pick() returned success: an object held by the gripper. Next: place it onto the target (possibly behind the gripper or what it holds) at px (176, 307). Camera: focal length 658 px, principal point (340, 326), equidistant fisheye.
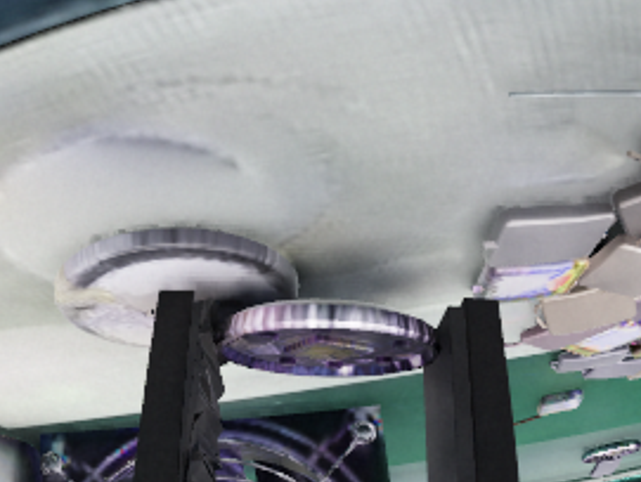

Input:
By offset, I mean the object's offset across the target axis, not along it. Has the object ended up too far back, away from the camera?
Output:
No
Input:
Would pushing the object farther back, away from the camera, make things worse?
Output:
No
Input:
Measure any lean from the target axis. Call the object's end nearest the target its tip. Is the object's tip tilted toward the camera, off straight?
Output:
Yes.
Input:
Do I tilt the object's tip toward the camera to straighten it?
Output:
No.
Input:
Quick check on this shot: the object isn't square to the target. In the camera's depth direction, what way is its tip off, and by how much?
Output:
Toward the camera, 8°
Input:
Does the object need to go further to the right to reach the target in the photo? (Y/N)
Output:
N
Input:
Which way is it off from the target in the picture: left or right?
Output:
Right
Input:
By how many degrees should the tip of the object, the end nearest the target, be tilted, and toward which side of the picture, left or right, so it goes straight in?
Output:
7° to the left
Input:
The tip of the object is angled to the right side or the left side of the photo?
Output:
It is angled to the right side.
